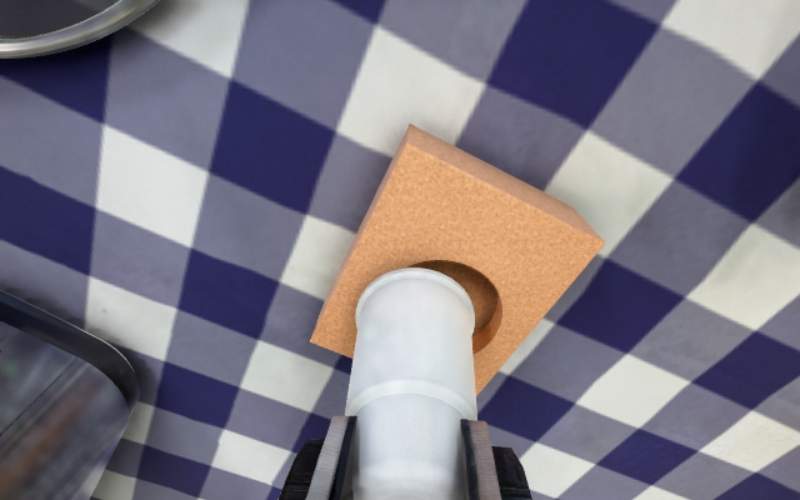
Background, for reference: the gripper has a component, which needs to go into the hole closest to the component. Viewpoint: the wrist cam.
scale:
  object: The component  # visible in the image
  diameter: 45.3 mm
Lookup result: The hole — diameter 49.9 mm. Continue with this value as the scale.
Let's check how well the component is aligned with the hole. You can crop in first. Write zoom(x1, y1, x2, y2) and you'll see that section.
zoom(240, 170, 570, 500)
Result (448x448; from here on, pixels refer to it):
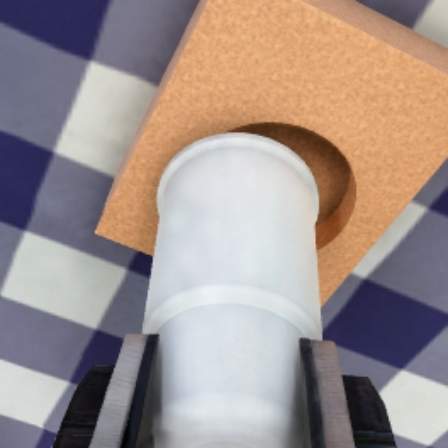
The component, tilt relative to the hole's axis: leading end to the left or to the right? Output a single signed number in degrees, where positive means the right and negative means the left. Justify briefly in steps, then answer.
Leading end at (237, 199)
50 mm back along its center line: (231, 354)
If it were straight, that would be at (233, 353)
The difference has a component of 3.0 px to the left
At about 4.95 px/mm, that's 3.0 / 4.95 = 0.6 mm
Its back end leans asin(0.6 / 50) = 1° that way, so its leading end points to the right
So: 1
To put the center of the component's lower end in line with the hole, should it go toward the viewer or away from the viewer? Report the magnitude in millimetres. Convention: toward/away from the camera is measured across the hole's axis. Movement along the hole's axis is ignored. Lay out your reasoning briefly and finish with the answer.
Leading end at (237, 199), hole at (268, 197)
Gap along the axis ≈ 2.0 mm
Pushed straight in, it lands at (237, 195)
Its miss has a component of 2.7 px toward the viewer
Scale that way ≈ 2.8 px/mm
Offset = 2.7 / 2.8 = 1.0 mm
So: away, 1.0 mm
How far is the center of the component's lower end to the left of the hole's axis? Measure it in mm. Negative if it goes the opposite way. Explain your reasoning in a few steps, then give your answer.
Leading end at (237, 199), hole at (268, 197)
Gap along the axis ≈ 2.0 mm
Pushed straight in, it lands at (237, 195)
Its miss has a component of 30.6 px to the left
Scale that way ≈ 3.48 px/mm
Offset = 30.6 / 3.48 = 8.8 mm
So: 8.8
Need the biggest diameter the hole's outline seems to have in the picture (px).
174 px
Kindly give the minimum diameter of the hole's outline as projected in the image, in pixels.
140 px
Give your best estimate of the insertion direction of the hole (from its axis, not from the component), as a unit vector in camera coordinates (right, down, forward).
[0.05, -0.47, 0.88]
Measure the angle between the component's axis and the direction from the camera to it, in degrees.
38°
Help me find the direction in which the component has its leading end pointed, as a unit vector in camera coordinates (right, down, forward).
[0.06, -0.48, 0.88]
